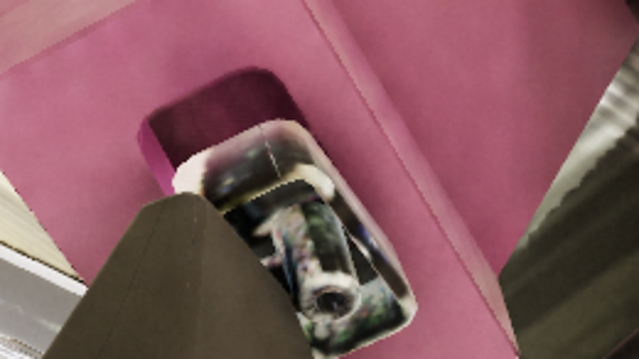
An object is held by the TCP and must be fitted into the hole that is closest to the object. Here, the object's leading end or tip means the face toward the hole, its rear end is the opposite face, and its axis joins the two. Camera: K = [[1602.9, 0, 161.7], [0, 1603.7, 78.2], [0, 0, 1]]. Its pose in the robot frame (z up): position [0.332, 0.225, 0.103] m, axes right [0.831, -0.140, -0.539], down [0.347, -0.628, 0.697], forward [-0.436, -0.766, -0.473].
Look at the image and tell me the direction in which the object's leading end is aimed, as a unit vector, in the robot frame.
[-0.63, -0.22, -0.74]

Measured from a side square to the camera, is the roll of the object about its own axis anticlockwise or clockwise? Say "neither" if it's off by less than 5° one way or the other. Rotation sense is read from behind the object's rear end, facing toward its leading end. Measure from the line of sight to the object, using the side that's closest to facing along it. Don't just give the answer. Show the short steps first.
Across its leading end, its midline runs from (221, 244) to (350, 179)
Square to the camera, that would run from (213, 229) to (357, 195)
So it's rolled about 18° anticlockwise
Answer: anticlockwise

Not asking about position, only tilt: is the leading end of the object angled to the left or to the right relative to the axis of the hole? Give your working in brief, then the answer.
Leading end at (285, 212)
10 mm back along its center line: (307, 306)
If it were straight, that would be at (293, 289)
The difference has a component of 12.8 px to the right
At about 14.34 px/mm, that's 12.8 / 14.34 = 0.9 mm
Its rear end leans asin(0.9 / 10) = 5° that way, so its leading end points to the left
Answer: left

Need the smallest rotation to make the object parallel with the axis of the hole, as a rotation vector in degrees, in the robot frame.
[-7, -4, 7]

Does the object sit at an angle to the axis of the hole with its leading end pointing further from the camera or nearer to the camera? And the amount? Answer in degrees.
nearer, 10°

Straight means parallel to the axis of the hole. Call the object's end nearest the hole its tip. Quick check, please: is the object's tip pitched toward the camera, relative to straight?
Yes

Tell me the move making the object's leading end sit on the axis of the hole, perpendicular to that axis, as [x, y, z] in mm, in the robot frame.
[-1.7, -0.2, 1.3]
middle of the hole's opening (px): (254, 190)
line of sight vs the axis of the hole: 32°
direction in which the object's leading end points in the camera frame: [-0.10, -0.60, 0.80]
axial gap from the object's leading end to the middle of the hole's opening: 4.1 mm
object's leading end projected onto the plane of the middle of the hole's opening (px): (282, 184)
